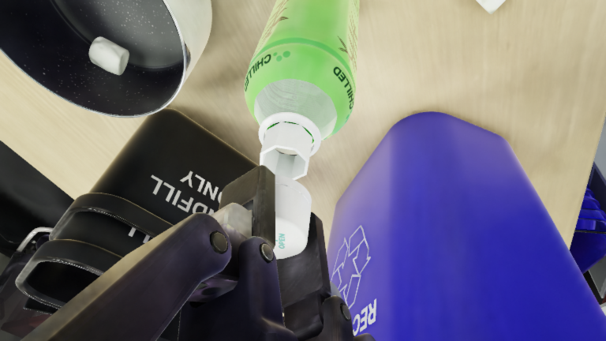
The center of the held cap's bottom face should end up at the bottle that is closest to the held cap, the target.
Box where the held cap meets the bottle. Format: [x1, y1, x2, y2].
[200, 90, 350, 240]
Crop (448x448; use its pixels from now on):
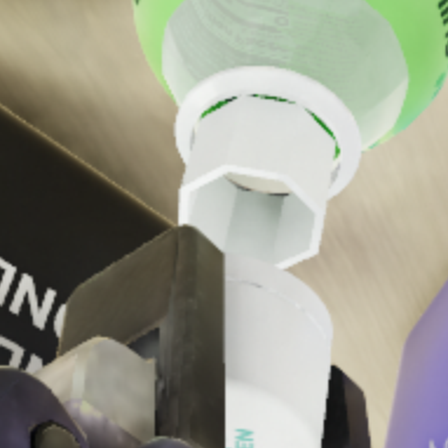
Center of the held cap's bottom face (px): (227, 322)
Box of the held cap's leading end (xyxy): [123, 250, 332, 385]
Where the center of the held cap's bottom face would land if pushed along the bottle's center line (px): (254, 199)
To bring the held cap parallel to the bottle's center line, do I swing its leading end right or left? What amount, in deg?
Right, 1°
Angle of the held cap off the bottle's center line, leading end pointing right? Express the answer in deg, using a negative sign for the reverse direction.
-1
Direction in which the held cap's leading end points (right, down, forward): [0.10, -0.72, 0.69]
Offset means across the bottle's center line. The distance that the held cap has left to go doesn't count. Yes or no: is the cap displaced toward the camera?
Yes
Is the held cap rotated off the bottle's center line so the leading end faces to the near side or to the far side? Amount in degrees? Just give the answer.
Far side, 1°
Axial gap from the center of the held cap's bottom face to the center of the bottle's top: 24.9 mm
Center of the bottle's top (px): (250, 221)
